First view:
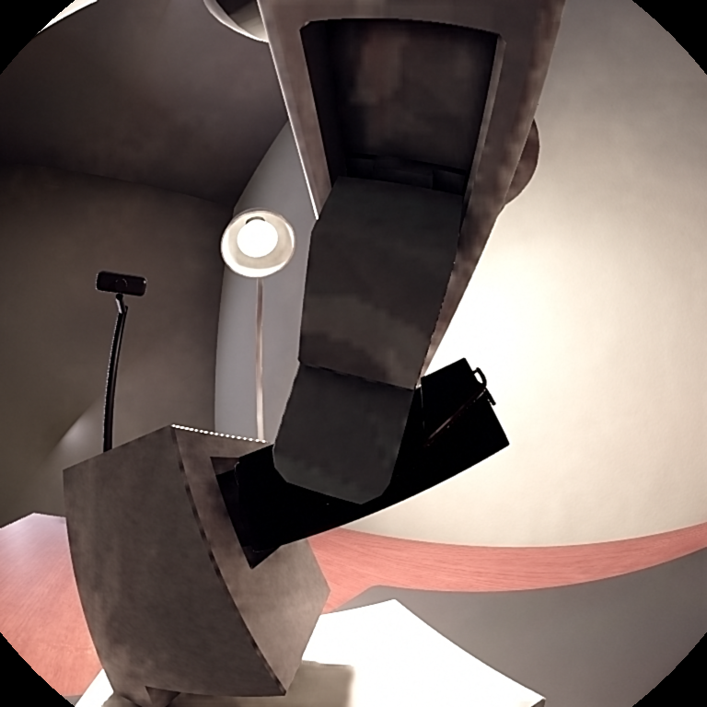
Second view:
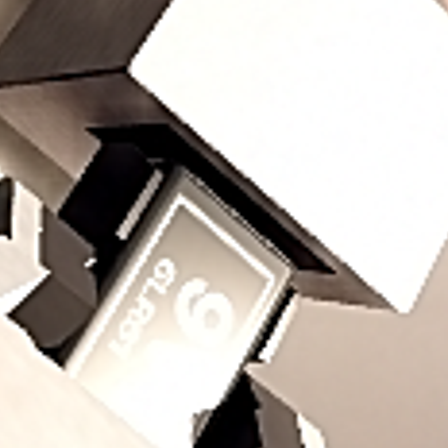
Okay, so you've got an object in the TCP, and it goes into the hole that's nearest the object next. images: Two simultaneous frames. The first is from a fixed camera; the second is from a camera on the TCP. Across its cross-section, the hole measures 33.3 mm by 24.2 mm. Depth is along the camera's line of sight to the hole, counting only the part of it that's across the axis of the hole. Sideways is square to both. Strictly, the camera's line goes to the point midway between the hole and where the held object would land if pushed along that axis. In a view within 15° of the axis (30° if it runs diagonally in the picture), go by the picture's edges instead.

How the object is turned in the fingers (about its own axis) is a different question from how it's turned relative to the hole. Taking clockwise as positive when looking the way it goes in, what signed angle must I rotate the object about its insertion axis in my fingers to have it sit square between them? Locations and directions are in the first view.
-2°
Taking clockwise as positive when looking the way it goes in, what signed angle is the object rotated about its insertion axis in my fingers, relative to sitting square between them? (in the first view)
2°
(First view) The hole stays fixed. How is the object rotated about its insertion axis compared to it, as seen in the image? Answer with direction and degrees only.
clockwise 2 degrees
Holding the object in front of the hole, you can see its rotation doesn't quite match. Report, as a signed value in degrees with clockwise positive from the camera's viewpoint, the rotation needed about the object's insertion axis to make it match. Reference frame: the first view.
-2 degrees
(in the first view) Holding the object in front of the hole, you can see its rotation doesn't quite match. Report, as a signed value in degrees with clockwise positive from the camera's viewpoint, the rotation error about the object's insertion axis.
+2 degrees
